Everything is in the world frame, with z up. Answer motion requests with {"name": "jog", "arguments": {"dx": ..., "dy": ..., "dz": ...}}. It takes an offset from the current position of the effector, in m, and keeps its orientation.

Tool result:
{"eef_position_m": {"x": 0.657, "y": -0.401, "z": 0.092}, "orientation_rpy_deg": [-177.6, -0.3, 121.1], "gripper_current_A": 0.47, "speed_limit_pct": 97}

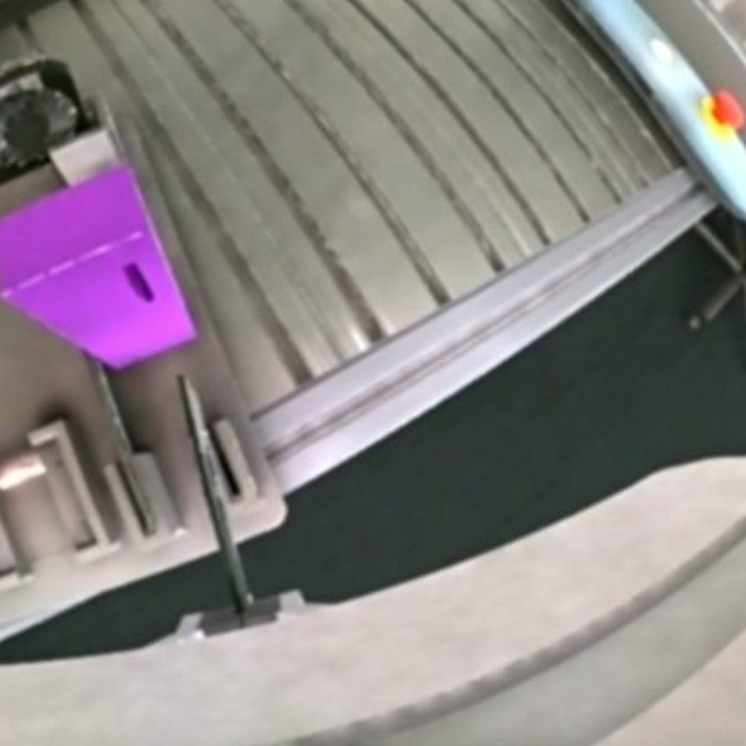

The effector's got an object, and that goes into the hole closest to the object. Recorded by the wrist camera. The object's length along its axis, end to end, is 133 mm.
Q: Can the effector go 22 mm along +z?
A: {"name": "jog", "arguments": {"dx": 0.000, "dy": 0.000, "dz": 0.022}}
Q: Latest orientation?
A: [-177.6, -0.3, 121.1]
